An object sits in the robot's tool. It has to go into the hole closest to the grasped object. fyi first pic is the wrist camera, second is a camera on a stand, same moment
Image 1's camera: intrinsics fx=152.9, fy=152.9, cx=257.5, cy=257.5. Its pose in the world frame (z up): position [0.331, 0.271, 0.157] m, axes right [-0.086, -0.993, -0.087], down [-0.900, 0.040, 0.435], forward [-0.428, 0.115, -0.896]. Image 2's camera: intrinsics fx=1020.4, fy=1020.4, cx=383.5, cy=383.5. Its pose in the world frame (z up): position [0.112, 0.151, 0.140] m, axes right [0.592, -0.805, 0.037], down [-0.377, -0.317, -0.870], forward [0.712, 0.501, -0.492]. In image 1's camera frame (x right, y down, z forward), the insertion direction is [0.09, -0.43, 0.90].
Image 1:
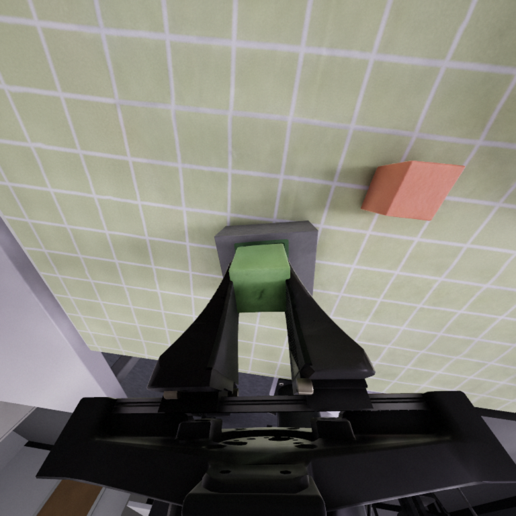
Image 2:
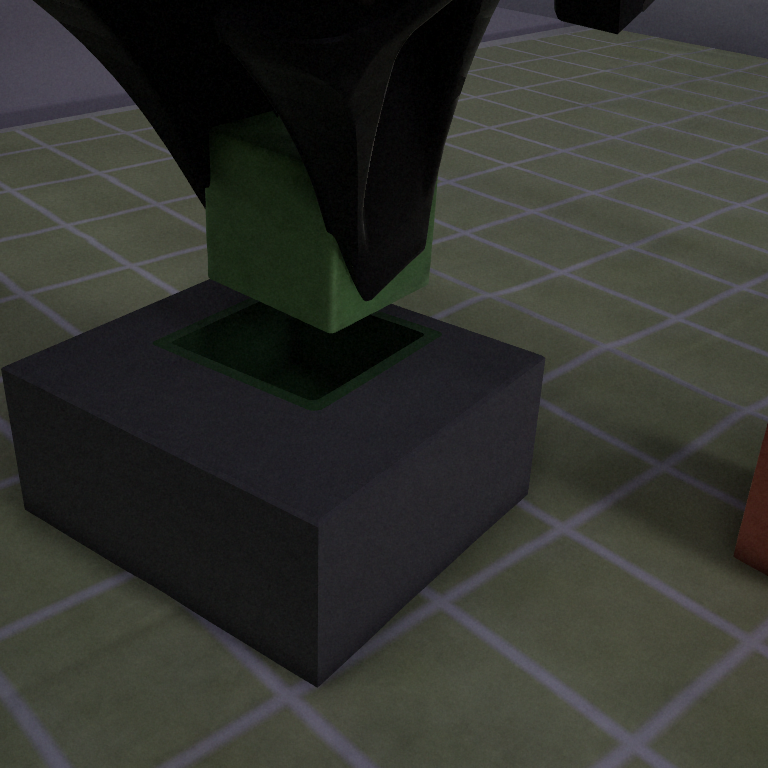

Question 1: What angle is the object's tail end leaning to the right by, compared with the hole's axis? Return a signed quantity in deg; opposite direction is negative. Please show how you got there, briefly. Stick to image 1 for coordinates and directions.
Leading end at (261, 265)
30 mm back along its center line: (260, 287)
If it were straight, that would be at (257, 287)
The difference has a component of 3.1 px to the right
At about 1.59 px/mm, that's 3.1 / 1.59 = 1.9 mm
Its tail end leans asin(1.9 / 30) = 4° that way, so its leading end points to the left
Final answer: 4

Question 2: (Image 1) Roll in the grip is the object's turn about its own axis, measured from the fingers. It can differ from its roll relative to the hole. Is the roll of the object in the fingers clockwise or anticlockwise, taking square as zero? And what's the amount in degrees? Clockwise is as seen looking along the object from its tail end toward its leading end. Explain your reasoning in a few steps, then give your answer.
Across its leading end, its midline runs from (239, 265) to (283, 264)
Square in the fingers, that would run from (239, 266) to (283, 263)
So it's rolled about 1° clockwise
Final answer: 1° clockwise

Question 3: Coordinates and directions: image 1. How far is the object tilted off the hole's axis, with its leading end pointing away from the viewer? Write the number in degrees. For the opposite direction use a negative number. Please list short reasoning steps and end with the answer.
Leading end at (261, 265)
30 mm back along its center line: (260, 287)
If it were straight, that would be at (257, 287)
The difference has a component of 0.4 px toward the viewer
At about 1.29 px/mm, that's 0.4 / 1.29 = 0.3 mm
Its tail end leans asin(0.3 / 30) = 1° that way, so its leading end points away from the viewer
Final answer: 1

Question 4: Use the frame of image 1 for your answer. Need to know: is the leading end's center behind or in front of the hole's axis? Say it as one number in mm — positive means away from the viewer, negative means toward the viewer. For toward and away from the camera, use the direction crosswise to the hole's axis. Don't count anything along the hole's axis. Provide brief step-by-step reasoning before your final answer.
Image 1: leading end at (261, 265), hole at (262, 264)
Image 2: leading end at (320, 280), hole at (300, 338)
Let g be the gap along the axis, d the offset away from image 1's camera, and s the offset to the right in image 1
s ≈ -0.9 mm
In image 1 it looks 0.2 mm out along the axis: 0.48 g + 0.88 d + 0.01 s = 0.2
In image 2 it looks 12.8 mm out along the axis: 0.89 g - 0.28 d - 0.36 s = 12.8
Solving: g = 12.0 mm, d = -6.3 mm
Final answer: -6.3

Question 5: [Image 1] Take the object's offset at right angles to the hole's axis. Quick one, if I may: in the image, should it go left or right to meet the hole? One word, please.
right

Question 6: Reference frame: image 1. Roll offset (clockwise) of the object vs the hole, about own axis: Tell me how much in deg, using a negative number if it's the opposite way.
1

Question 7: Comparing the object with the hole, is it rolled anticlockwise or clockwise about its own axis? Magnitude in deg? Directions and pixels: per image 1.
1° clockwise
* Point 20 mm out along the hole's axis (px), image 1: (260, 277)
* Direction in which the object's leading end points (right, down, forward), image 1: [0.02, -0.43, 0.90]
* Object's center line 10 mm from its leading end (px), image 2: (322, 238)
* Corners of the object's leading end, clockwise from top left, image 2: (205, 276), (311, 234), (430, 283), (329, 335)
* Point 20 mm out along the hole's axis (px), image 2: (300, 254)
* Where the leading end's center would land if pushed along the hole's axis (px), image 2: (319, 328)
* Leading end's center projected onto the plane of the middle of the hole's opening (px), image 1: (261, 258)
